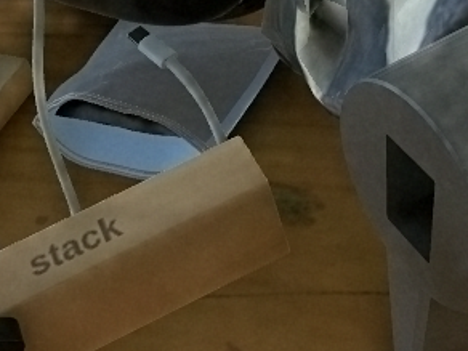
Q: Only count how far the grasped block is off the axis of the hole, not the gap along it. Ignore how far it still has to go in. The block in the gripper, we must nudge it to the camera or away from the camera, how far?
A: To the camera, 9.3 mm.
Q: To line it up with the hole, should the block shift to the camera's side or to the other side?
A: the camera's side
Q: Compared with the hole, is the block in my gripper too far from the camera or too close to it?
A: It's too far from the camera.
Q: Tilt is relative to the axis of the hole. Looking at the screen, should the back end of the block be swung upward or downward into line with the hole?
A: downward
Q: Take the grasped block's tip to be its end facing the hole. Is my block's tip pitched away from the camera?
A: No.
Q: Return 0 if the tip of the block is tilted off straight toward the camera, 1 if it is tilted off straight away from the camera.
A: 0
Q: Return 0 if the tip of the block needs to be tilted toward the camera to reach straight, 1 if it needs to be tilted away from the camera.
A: 1
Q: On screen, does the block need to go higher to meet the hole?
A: No
